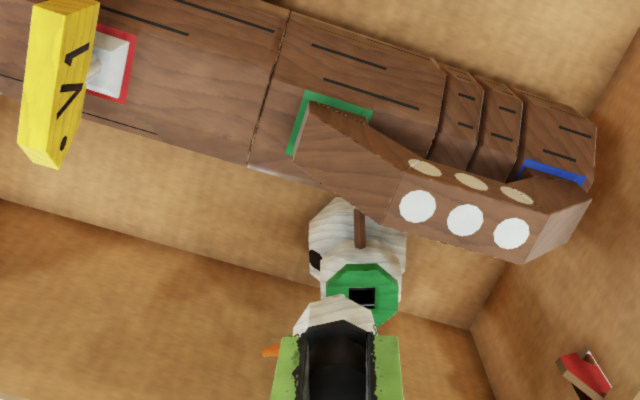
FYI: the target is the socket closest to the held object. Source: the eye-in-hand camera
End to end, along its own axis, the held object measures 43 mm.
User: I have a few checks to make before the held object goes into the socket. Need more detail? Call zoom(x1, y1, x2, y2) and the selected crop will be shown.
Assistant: zoom(270, 240, 400, 370)
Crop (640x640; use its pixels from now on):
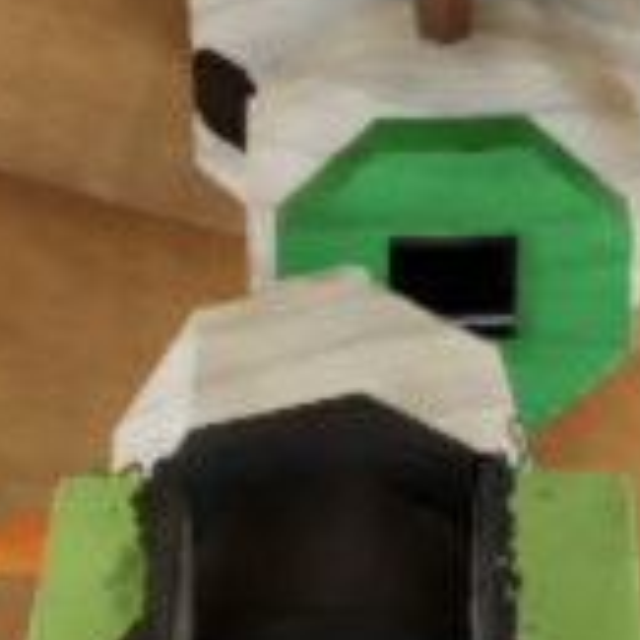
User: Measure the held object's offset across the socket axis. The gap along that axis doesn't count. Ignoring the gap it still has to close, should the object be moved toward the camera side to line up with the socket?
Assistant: No
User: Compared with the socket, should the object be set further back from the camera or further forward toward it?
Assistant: Further back
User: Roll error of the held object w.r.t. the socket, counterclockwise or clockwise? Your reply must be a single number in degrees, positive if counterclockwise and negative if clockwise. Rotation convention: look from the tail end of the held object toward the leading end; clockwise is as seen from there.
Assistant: 13
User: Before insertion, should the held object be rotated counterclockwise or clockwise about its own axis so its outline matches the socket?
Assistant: clockwise
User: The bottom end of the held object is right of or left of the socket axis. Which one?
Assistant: left
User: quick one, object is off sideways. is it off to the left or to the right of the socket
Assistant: to the left
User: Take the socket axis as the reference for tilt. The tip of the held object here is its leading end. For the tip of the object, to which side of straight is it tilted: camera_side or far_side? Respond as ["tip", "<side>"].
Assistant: ["tip", "far_side"]
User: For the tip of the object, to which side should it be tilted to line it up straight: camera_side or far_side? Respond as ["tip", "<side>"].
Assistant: ["tip", "camera_side"]
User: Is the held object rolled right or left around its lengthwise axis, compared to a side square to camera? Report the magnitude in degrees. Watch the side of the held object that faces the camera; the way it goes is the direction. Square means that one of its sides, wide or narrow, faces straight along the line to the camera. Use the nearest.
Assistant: left, 13°
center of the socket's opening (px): [454, 298]
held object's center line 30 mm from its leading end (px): [328, 588]
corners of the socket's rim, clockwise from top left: [380, 239], [528, 236], [526, 357], [381, 360]
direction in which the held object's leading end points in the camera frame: [0.01, -0.38, 0.93]
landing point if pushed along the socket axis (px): [319, 234]
